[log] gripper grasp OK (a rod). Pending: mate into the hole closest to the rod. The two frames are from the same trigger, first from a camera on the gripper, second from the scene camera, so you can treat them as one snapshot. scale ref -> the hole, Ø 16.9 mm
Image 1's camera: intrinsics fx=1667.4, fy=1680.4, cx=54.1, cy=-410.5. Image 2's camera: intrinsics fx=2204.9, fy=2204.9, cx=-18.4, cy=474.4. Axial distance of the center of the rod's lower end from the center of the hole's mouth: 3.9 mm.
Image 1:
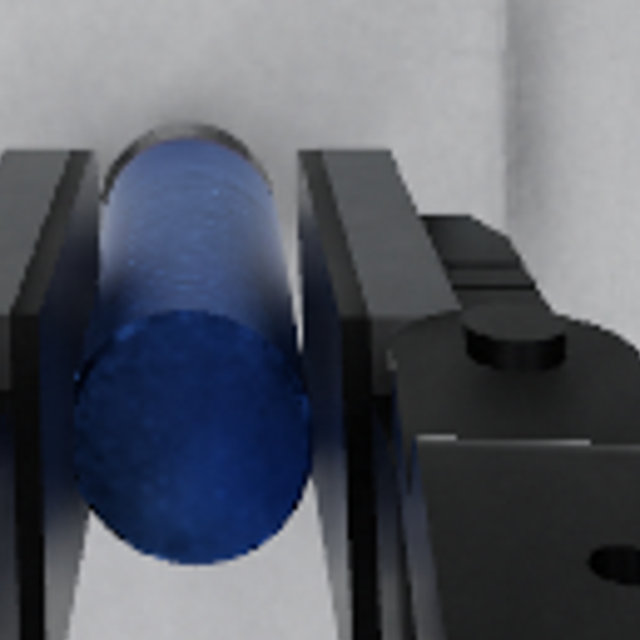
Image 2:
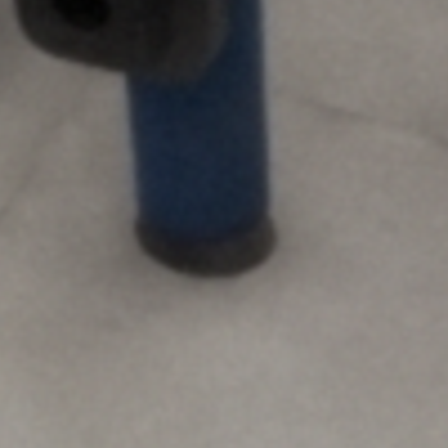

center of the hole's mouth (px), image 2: (206, 230)
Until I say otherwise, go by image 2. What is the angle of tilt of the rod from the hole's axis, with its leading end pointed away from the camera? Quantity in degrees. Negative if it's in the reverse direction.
6
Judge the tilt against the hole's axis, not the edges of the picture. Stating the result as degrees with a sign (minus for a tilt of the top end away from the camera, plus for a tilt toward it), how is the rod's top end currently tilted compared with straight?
+6°
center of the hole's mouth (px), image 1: (186, 214)
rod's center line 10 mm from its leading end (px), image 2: (199, 140)
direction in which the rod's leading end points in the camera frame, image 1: [0.09, 0.10, 0.99]
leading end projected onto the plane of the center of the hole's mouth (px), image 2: (201, 228)
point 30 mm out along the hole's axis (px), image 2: (228, 21)
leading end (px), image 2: (203, 203)
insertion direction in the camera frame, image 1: [-0.04, 0.01, 1.00]
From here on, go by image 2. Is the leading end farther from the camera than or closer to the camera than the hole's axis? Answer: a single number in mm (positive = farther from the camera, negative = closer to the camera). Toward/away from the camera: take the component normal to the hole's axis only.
0.3
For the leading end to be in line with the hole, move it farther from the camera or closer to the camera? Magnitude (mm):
0.3 mm closer
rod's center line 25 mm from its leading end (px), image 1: (190, 308)
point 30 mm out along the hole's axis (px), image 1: (232, 352)
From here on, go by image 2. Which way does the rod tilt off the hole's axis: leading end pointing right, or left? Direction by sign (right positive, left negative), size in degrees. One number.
7
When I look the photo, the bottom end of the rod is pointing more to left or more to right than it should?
right
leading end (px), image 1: (192, 221)
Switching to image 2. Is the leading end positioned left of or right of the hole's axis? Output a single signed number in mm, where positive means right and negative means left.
-0.6
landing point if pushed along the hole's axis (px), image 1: (187, 207)
